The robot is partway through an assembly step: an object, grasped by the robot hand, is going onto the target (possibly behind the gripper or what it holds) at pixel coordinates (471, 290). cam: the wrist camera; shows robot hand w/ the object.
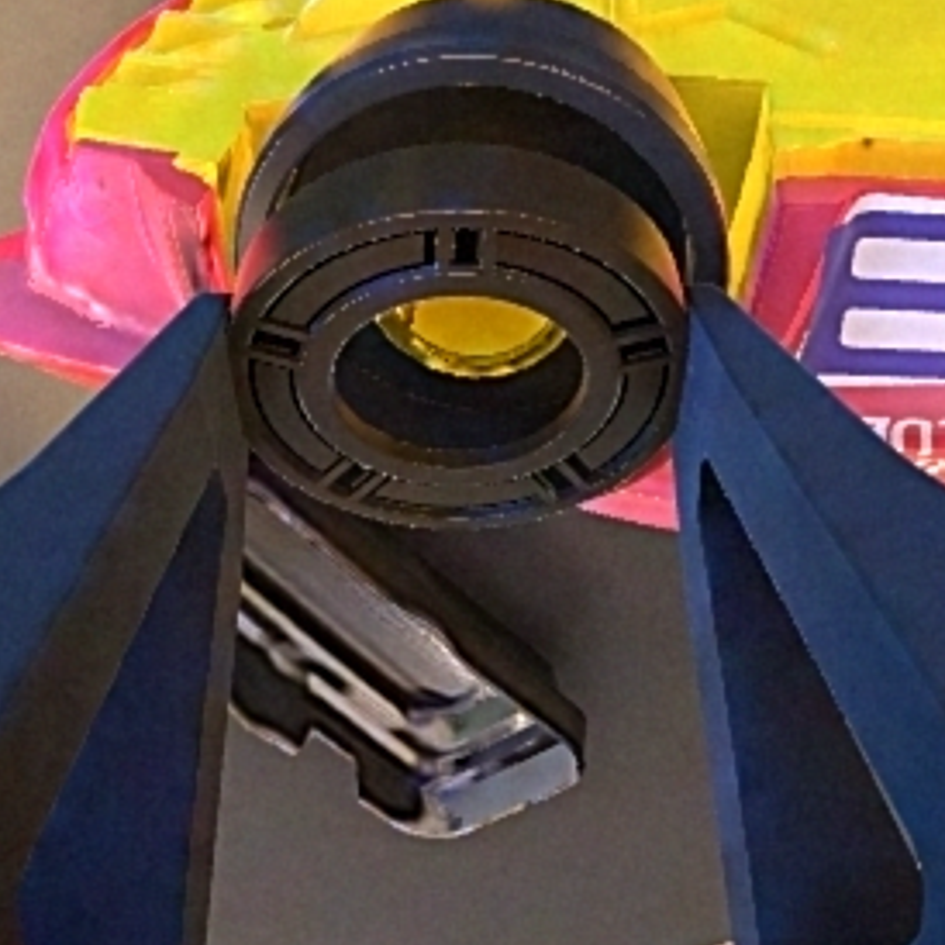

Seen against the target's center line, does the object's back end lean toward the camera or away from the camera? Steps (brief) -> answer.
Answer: If it were straight, the object would be seen about 32° from end-on
It's seen about 45° from end-on
Its back end leans 45 - 32 = 13° away from the camera, so its leading end points toward the camera
Final answer: away
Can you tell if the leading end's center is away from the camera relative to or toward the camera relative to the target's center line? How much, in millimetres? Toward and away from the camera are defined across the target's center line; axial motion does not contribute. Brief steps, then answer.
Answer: Leading end at x=457, y=318, target at x=471, y=290
Gap along the axis ≈ 8.4 mm
Pushed straight on, it lands at x=467, y=271
Its miss has a component of 17.9 px toward the camera
Scale that way ≈ 9.29 px/mm
Offset = 17.9 / 9.29 = 1.9 mm
Final answer: toward, 1.9 mm
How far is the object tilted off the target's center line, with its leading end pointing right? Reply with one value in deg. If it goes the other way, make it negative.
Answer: -9
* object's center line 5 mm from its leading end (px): x=458, y=360
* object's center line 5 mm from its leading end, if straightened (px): x=451, y=349
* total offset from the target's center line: 2.1 mm
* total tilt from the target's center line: 15 degrees
